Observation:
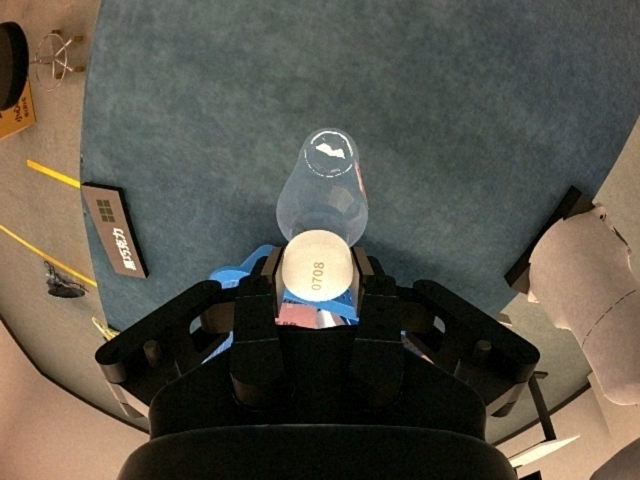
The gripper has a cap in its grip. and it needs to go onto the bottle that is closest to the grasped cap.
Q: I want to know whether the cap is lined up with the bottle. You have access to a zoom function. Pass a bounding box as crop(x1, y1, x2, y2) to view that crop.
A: crop(270, 190, 370, 290)
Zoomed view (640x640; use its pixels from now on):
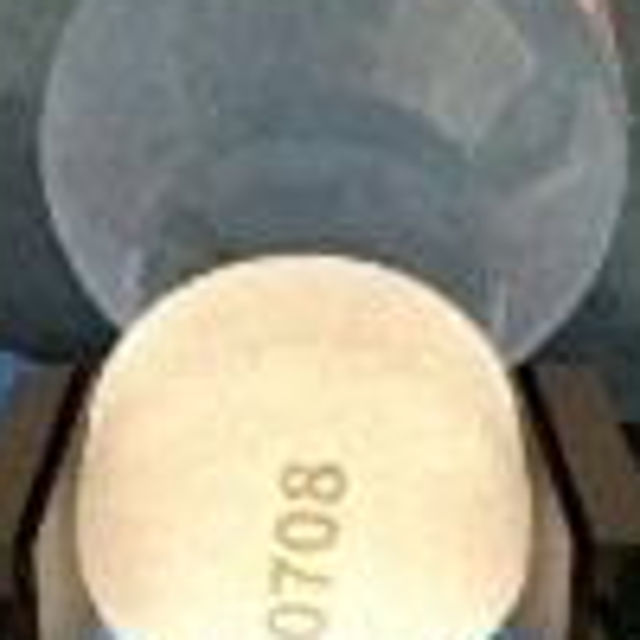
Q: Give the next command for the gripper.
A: Tilt the cap's rear end 4.2° left and 2.6° away from the camera, pivoting on its leading end. Move the cap 4.6 mm toward the camera. Then guide it straight on.
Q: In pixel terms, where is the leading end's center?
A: [303, 432]
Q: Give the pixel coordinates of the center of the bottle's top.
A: [307, 359]
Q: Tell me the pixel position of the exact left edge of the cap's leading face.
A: [92, 414]
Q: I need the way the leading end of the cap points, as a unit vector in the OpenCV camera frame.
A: [-0.01, -0.53, 0.85]
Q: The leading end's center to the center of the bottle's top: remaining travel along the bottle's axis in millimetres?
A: 4.2 mm
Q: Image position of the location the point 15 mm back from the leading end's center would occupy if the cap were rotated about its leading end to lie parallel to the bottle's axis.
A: [289, 548]
